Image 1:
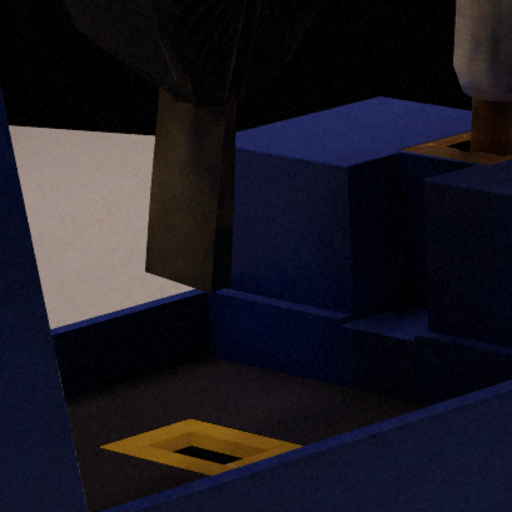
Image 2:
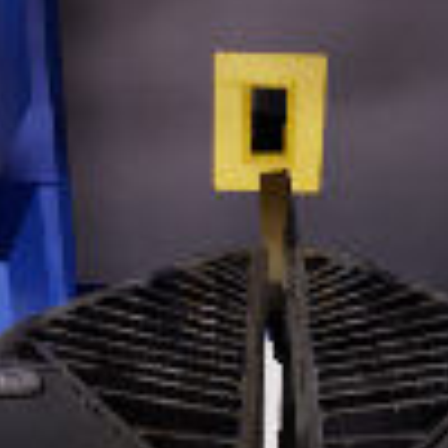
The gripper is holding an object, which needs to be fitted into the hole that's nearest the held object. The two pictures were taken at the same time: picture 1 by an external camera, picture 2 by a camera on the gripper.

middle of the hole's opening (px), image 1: [207, 447]
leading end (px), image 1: [187, 279]
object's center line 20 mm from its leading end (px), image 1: [195, 141]
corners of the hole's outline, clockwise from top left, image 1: [151, 445], [191, 432], [264, 450], [223, 463]
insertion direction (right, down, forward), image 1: [0.05, 0.96, 0.26]
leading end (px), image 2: [278, 206]
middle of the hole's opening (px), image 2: [268, 125]
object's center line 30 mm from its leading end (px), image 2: [278, 305]
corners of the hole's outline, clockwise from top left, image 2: [246, 84], [293, 86], [290, 164], [244, 162]
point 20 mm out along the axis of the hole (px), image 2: [265, 188]
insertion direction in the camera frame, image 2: [0.04, -0.42, 0.91]
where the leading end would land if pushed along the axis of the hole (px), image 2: [280, 126]
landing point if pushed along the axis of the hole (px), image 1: [196, 450]

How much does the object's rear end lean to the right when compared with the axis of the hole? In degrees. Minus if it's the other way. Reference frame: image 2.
0

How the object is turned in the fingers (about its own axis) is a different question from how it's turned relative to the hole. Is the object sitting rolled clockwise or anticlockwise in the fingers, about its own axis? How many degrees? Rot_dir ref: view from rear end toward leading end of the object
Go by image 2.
anticlockwise, 9 degrees

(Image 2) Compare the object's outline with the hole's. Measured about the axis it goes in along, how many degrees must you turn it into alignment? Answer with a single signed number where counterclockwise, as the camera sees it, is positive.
-9 degrees

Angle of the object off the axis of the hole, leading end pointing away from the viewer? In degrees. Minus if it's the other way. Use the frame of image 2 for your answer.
9

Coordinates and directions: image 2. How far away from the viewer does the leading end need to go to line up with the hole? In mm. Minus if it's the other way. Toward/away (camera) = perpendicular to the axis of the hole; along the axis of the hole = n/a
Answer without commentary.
-0.1

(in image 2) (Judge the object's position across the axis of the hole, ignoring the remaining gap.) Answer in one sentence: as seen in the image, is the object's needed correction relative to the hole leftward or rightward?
Its needed correction is leftward.

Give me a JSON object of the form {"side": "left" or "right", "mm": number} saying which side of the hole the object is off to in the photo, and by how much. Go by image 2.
{"side": "right", "mm": 2.0}
